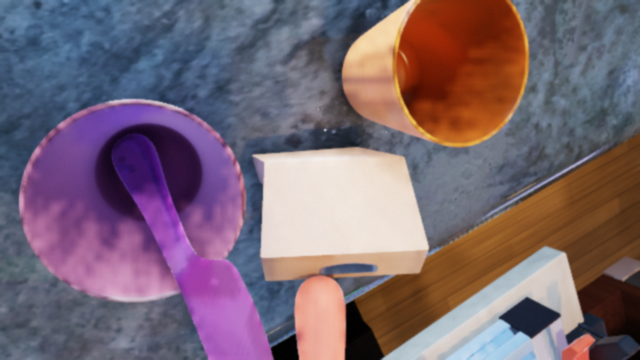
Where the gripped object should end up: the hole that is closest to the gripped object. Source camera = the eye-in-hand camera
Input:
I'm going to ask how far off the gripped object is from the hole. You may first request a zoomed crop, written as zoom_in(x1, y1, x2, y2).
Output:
zoom_in(240, 160, 440, 360)
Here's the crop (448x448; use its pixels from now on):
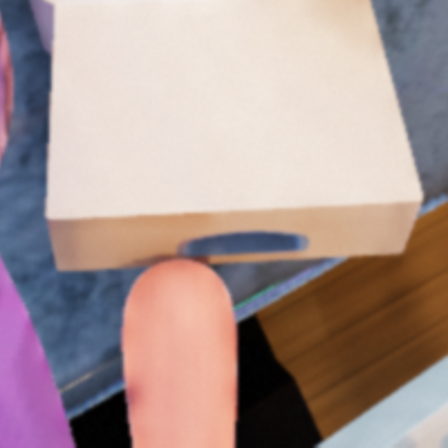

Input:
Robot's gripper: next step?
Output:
Swing the gripped object's rear end 3° to the far side, pivoting on its leading end. Move the gripped object 13.8 mm right and 4.4 mm to the near side. Then slide it straight in.

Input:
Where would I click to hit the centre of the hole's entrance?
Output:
(243, 243)

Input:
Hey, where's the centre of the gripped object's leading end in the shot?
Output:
(178, 265)

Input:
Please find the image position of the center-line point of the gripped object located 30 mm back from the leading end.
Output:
(185, 408)

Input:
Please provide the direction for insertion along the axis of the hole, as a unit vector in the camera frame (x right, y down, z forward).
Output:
[-0.06, -0.75, 0.66]

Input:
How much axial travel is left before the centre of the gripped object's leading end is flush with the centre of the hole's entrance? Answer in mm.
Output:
1.4 mm

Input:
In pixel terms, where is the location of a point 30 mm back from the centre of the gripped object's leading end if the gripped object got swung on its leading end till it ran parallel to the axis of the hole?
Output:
(187, 411)

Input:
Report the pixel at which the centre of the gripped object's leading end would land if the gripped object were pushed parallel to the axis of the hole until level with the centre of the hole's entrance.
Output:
(178, 259)

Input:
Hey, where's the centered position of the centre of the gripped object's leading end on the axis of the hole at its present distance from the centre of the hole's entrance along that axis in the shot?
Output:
(244, 249)
